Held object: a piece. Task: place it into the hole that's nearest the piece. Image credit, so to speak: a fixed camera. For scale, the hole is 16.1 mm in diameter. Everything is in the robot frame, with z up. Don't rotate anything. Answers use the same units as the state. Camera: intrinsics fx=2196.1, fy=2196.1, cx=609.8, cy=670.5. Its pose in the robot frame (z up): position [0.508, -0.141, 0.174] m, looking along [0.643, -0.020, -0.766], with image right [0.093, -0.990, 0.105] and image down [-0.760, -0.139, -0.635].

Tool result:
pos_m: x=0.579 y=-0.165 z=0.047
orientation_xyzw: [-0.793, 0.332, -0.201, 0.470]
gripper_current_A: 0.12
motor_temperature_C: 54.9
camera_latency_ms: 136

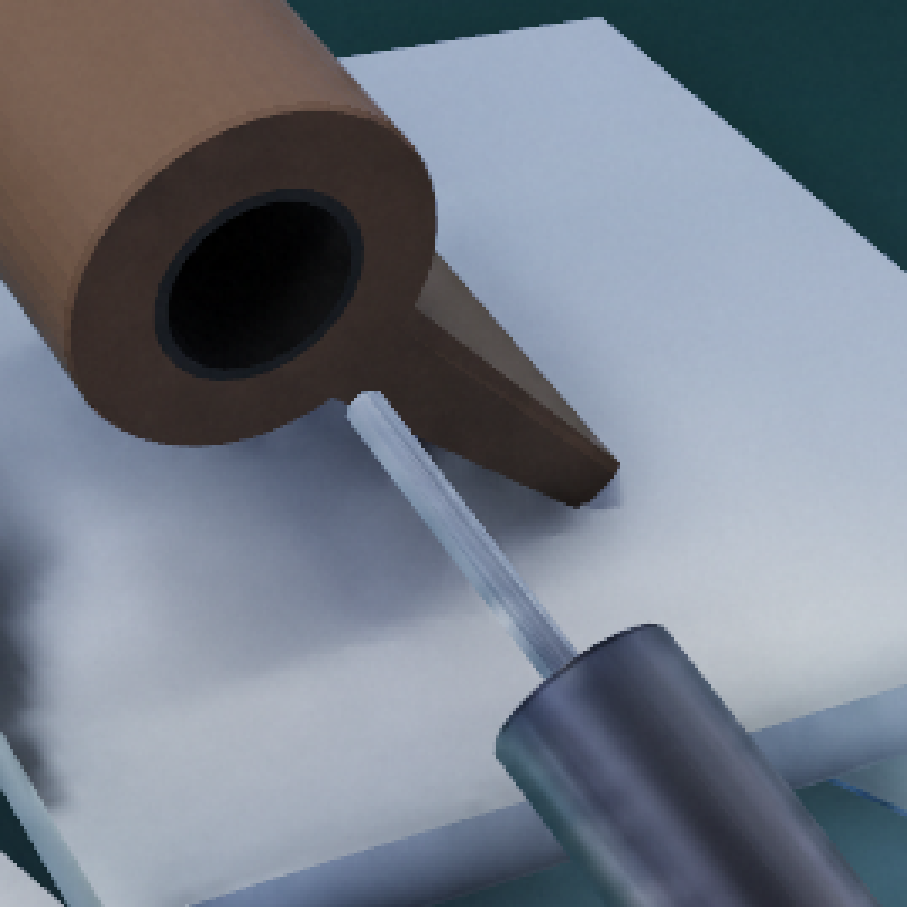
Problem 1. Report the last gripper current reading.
0.12 A

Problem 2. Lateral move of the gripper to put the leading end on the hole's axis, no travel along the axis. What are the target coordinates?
x=0.581 y=-0.167 z=0.040
